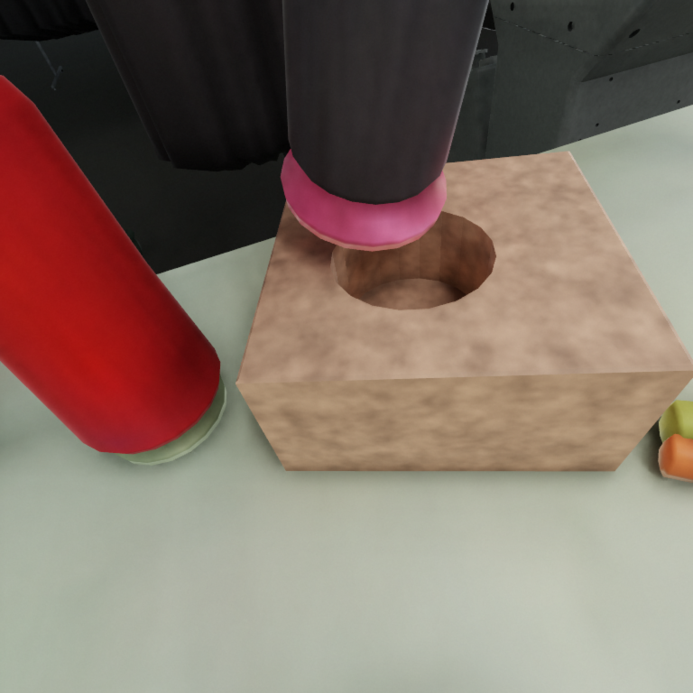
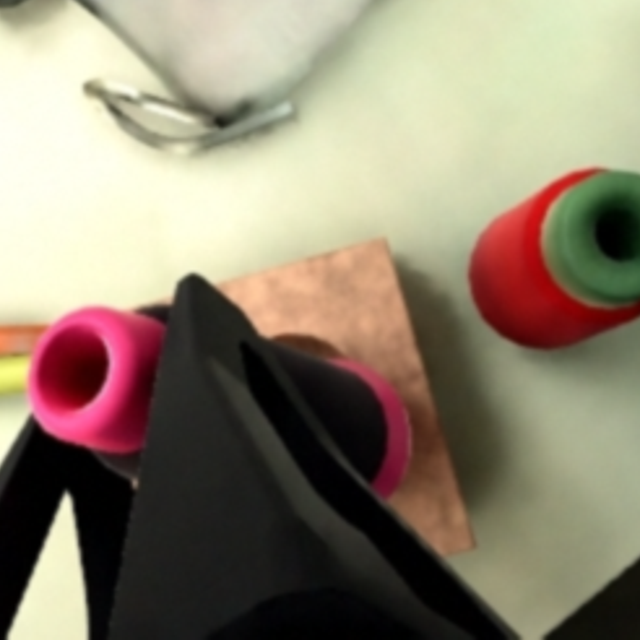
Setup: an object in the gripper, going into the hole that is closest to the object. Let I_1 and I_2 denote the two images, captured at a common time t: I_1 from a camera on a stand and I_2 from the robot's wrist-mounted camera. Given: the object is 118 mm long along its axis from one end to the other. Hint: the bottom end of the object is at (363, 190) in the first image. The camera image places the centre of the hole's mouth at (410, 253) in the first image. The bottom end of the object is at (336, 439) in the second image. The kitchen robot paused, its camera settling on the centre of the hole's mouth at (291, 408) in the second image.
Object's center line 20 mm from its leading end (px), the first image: (375, 116)
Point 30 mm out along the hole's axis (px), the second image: (275, 415)
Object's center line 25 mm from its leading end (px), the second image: (299, 432)
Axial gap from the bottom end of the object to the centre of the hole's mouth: 13.1 mm
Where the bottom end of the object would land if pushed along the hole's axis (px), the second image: (340, 435)
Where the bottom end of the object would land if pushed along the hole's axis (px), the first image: (368, 233)

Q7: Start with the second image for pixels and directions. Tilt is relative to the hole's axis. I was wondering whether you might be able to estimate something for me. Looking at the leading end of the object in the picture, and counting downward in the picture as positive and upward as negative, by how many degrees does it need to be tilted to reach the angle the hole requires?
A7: -9°

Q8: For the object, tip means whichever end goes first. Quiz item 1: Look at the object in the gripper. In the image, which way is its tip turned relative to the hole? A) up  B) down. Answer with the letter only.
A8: B

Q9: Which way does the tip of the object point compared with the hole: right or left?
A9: Right

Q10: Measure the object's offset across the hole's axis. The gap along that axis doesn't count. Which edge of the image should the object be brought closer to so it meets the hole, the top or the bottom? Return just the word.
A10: top

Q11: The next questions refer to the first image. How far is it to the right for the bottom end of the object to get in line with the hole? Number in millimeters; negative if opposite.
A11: 10.8

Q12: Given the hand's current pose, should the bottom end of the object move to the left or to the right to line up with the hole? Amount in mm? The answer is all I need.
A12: 10.8 mm right
